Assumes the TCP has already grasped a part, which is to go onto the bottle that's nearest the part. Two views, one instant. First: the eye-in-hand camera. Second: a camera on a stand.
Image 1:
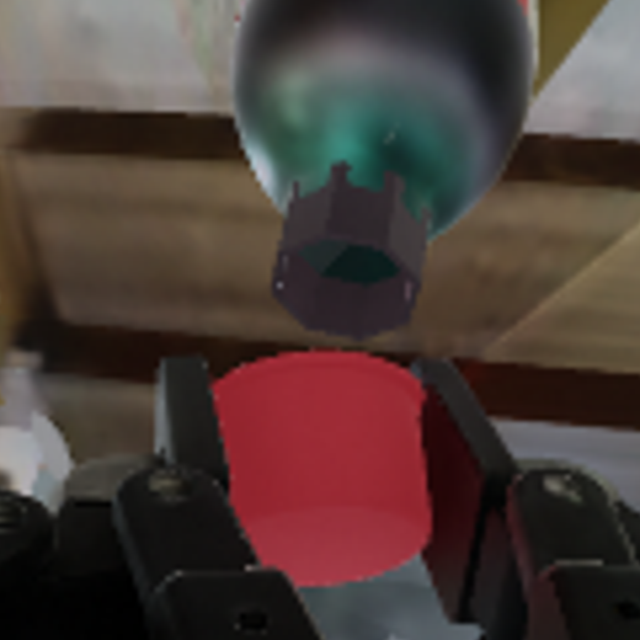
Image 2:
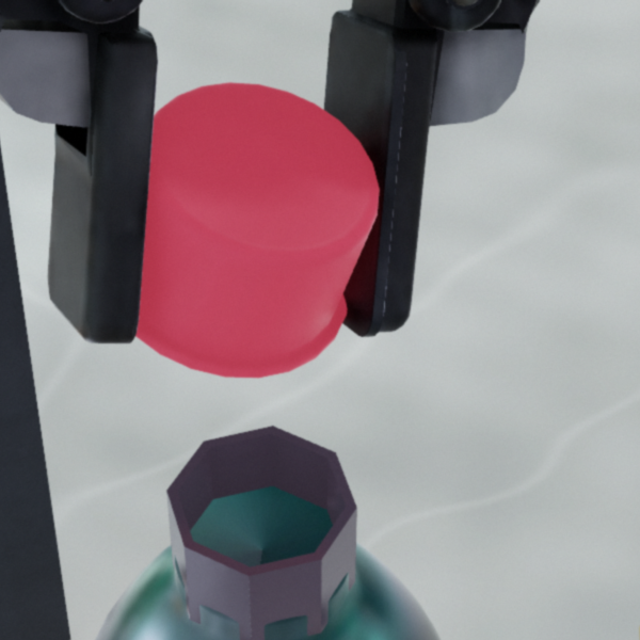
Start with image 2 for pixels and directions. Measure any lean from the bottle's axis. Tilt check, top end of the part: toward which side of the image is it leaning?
Right

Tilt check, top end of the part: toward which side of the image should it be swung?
Left

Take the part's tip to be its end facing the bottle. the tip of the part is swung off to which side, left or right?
left

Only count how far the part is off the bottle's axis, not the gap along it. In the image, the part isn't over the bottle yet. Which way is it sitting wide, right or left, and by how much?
Left, 4 mm

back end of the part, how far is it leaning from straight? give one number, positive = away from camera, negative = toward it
-3.1°

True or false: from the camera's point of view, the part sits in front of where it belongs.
False

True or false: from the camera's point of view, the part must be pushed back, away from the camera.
False
